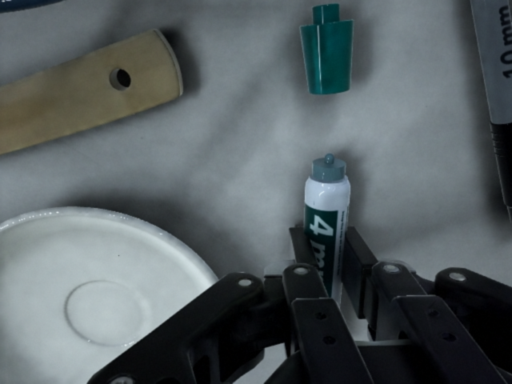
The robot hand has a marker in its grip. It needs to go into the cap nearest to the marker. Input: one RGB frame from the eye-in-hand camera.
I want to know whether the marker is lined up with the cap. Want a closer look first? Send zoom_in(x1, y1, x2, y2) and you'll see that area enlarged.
zoom_in(250, 40, 470, 260)
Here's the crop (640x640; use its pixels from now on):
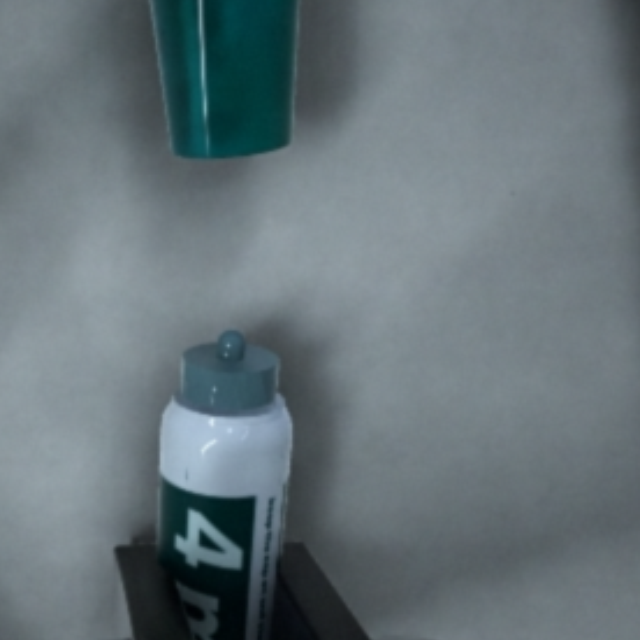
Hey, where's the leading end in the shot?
[232, 329]
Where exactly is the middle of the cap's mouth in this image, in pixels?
[231, 147]
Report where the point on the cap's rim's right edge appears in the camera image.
[286, 142]
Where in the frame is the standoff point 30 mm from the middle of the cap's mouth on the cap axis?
[241, 376]
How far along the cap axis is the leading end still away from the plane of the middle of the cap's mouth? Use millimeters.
23.0 mm
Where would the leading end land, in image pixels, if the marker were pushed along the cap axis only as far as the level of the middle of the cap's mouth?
[223, 150]
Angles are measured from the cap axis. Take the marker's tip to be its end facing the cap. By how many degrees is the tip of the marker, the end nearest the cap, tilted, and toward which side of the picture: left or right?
6.0° to the right
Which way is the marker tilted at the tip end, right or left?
Right
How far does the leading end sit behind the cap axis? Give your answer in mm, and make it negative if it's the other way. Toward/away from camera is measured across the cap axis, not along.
-1.6
